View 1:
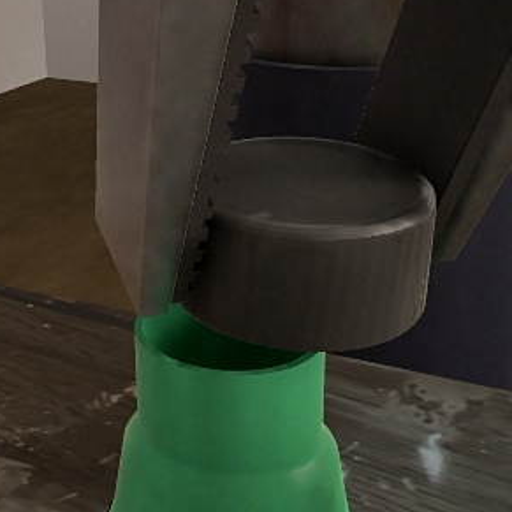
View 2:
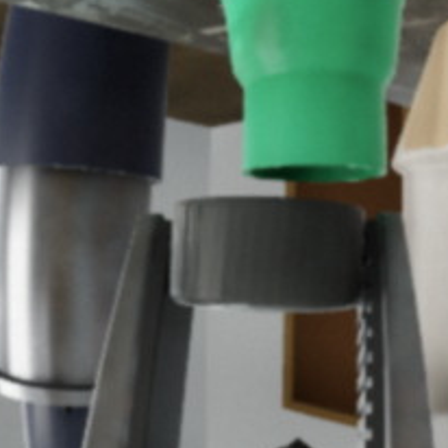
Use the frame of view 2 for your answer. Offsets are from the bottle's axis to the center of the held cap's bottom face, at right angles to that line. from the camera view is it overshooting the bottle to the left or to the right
to the left
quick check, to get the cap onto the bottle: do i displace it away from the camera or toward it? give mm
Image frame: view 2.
away from the camera, 3 mm
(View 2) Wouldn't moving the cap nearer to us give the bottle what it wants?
No
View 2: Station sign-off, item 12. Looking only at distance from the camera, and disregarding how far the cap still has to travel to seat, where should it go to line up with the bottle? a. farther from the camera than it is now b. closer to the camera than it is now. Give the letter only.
a
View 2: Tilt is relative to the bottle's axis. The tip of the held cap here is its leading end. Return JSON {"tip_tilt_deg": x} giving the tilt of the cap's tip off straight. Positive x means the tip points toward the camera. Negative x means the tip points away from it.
{"tip_tilt_deg": -4}
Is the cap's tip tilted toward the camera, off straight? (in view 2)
No.
